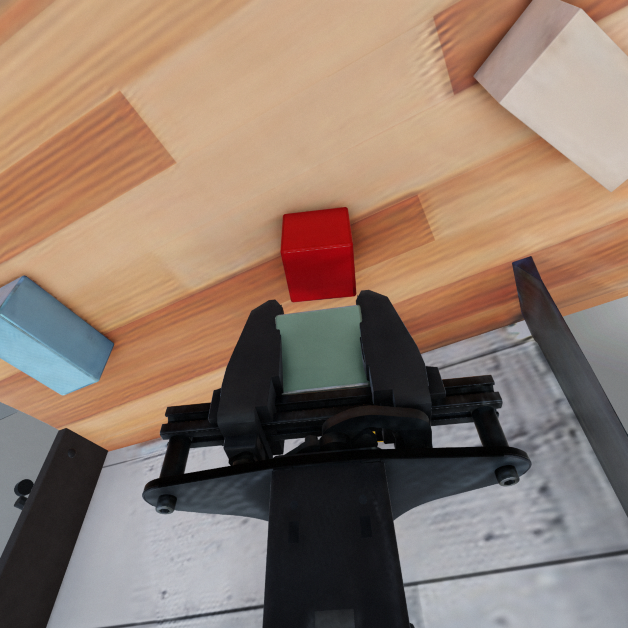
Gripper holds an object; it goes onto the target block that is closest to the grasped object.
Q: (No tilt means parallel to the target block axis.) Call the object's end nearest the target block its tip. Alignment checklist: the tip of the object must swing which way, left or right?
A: right
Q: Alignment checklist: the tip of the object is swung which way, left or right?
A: left
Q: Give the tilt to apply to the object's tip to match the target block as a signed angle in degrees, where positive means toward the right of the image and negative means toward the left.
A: +2°
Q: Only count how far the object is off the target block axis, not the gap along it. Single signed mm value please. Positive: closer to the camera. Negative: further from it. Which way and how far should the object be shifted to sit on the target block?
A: -2
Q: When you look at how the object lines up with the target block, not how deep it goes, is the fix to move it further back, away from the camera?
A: Yes
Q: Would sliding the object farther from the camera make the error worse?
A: No
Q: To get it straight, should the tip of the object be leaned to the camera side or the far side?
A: Lean it 18° to the far side.
